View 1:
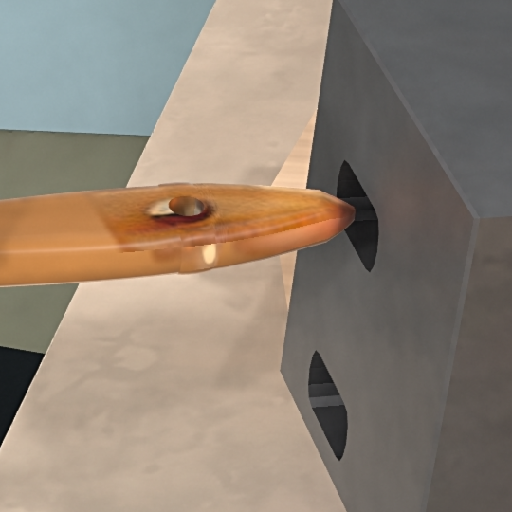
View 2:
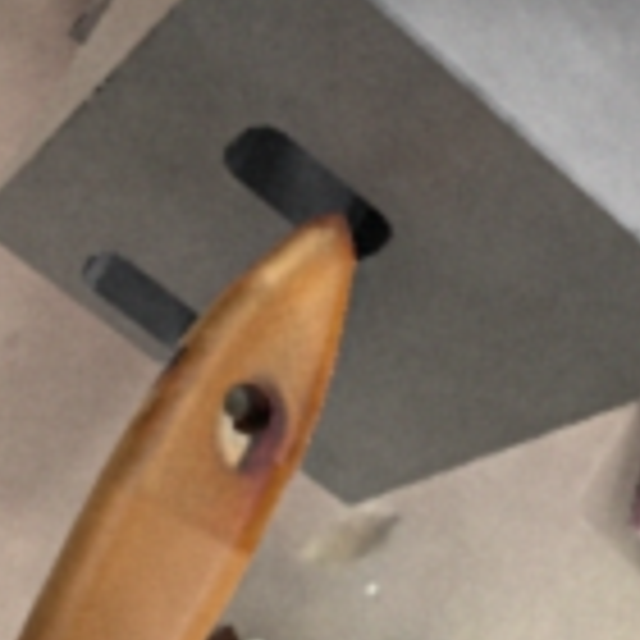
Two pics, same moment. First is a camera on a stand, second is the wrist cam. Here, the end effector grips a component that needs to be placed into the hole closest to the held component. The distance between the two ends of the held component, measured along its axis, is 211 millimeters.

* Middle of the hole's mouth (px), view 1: x=357, y=215
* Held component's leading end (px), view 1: x=353, y=213
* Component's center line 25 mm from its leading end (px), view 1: x=221, y=224
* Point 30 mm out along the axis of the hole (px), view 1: x=201, y=225
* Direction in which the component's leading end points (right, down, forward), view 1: [0.97, -0.08, 0.21]
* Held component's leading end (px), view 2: x=337, y=218
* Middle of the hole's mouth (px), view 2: x=307, y=195
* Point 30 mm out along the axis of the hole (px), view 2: x=209, y=377
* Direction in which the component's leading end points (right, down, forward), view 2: [0.45, -0.83, 0.35]
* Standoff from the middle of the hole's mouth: 2.4 mm
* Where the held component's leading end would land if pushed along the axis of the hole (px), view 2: x=344, y=205
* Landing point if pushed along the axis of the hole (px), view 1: x=365, y=212
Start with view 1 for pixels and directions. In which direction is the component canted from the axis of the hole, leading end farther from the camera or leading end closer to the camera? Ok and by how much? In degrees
1.1° closer
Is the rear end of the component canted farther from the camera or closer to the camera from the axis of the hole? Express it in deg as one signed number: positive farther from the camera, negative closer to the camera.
1.1
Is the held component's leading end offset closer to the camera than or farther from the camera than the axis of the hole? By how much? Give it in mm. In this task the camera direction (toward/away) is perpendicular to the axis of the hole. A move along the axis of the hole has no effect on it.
5.1 mm closer
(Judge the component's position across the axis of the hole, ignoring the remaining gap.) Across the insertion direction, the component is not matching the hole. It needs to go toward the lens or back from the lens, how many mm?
Back from the lens, 5.1 mm.
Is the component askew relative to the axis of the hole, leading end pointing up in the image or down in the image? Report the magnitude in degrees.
1.2° up
